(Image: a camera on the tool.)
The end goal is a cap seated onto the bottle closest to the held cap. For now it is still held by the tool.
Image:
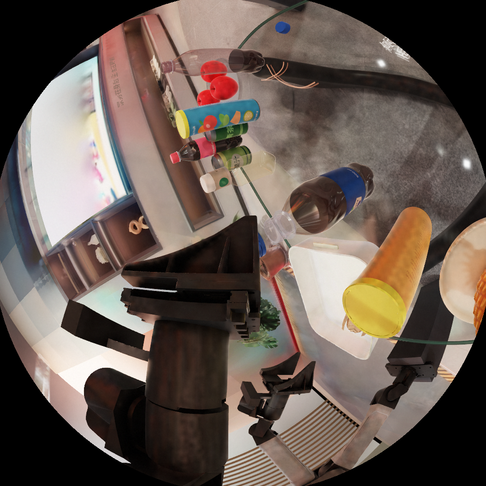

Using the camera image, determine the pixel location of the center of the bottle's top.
[271, 232]
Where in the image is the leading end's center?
[256, 241]
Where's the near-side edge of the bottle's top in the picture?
[276, 229]
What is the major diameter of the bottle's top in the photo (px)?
26
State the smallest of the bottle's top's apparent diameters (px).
12
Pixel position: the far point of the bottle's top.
[266, 235]
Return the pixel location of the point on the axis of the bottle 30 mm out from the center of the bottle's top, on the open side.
[246, 246]
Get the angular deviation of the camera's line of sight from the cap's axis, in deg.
68
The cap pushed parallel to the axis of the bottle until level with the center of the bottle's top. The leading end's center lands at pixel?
[271, 232]
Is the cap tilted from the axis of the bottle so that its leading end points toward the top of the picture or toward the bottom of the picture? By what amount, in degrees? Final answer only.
1 degree down
